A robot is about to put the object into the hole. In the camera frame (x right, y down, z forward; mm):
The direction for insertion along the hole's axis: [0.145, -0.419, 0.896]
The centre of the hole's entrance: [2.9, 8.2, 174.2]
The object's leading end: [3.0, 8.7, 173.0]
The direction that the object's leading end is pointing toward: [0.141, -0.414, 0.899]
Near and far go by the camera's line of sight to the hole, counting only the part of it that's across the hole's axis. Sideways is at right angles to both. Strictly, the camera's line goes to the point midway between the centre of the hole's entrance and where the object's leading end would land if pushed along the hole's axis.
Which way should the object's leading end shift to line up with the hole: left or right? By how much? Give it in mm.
0 mm
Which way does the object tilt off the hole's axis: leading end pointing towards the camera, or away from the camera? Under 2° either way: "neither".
neither
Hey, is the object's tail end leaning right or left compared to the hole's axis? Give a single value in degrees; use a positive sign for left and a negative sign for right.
0
